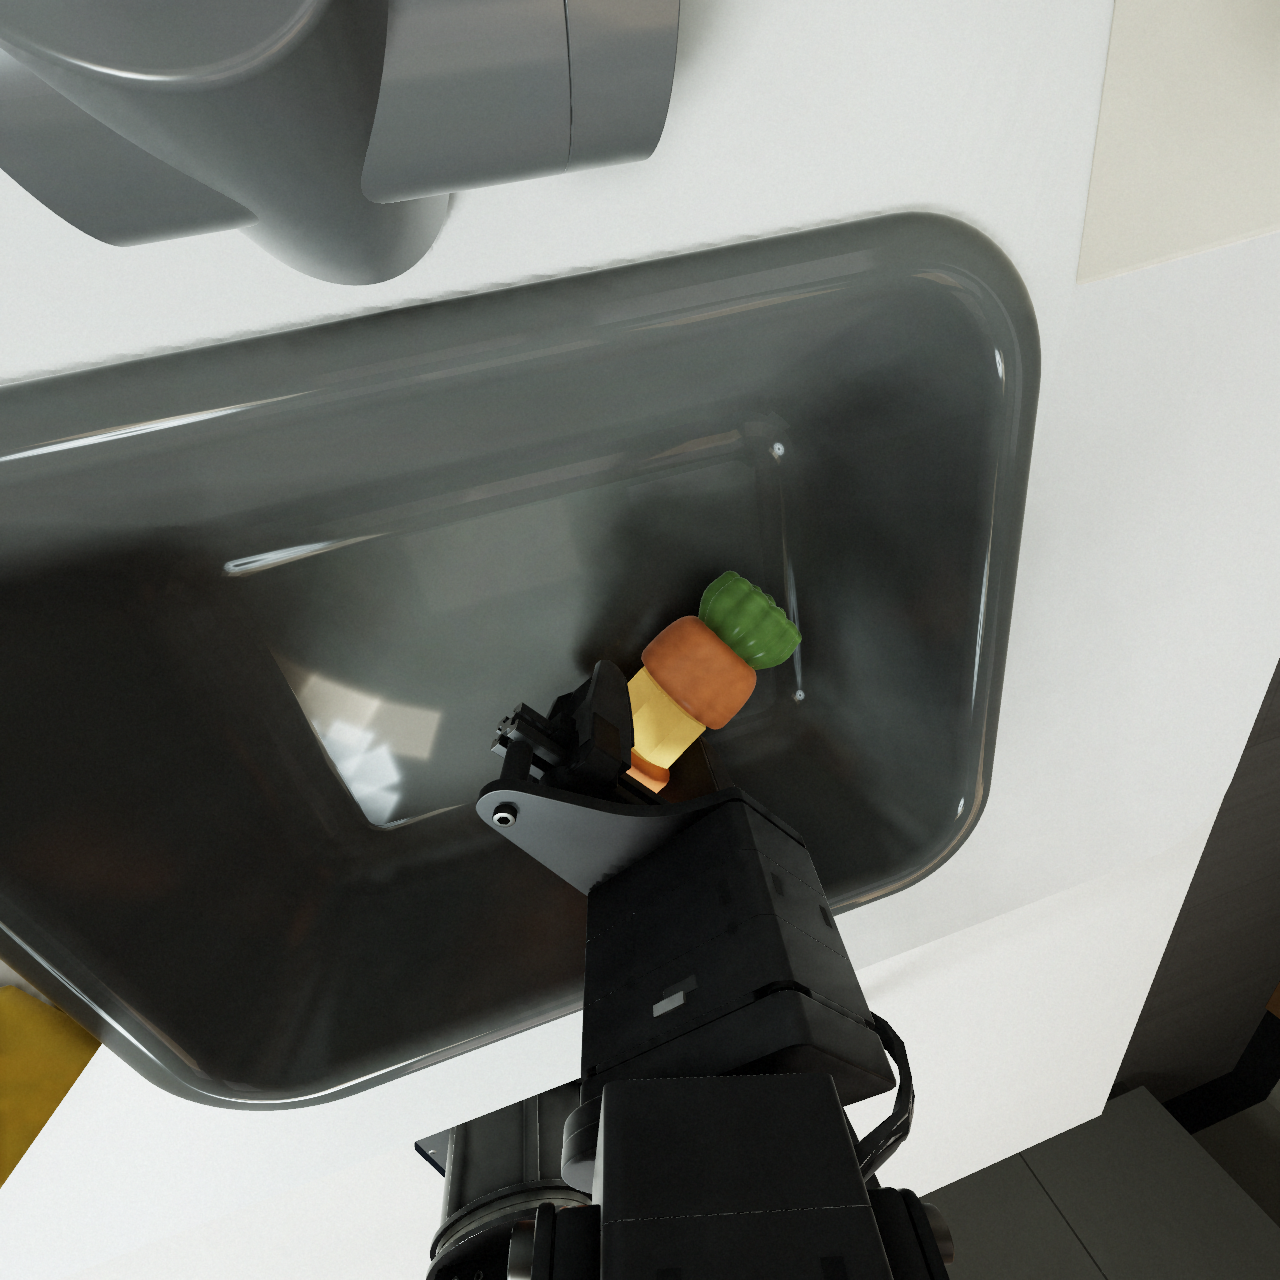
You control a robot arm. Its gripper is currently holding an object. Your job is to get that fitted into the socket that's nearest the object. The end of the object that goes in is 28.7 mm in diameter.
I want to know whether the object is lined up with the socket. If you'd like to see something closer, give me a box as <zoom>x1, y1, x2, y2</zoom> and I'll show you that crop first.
<zoom>620, 640, 740, 760</zoom>
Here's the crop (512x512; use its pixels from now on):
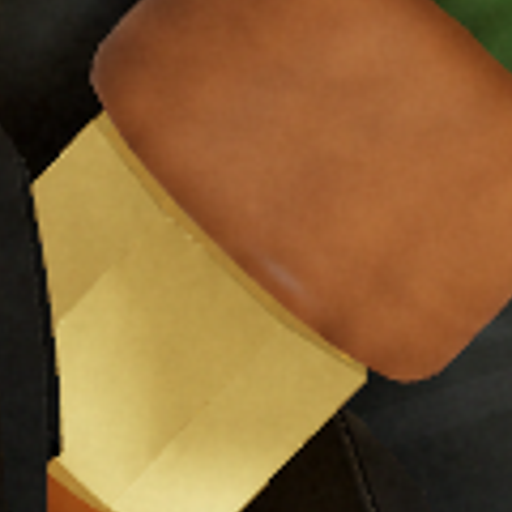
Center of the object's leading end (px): (233,236)
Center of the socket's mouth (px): (247,226)
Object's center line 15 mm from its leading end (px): (106,371)
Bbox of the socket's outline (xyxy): [103, 92, 388, 366]
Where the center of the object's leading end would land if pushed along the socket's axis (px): (247,220)
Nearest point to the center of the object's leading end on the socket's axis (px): (232,241)
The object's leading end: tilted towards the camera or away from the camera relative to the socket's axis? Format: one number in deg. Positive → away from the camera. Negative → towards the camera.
0
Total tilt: 1°
